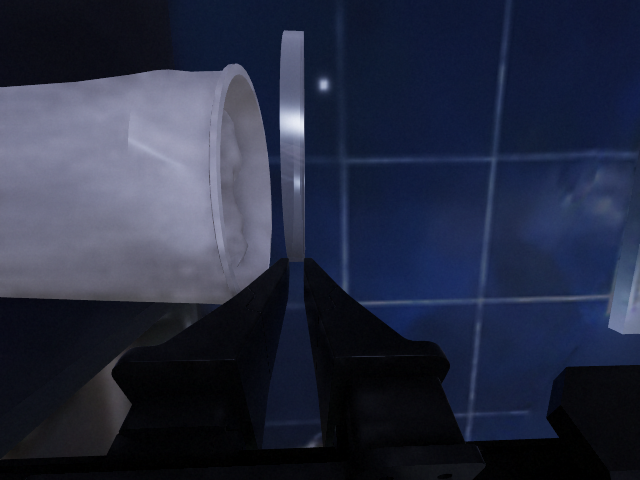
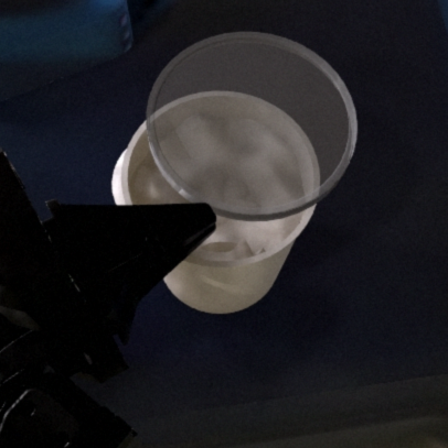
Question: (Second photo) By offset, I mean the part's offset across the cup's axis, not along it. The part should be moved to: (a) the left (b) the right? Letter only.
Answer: a
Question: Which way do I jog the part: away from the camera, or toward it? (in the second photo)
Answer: toward
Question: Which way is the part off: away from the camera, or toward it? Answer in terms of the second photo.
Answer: away
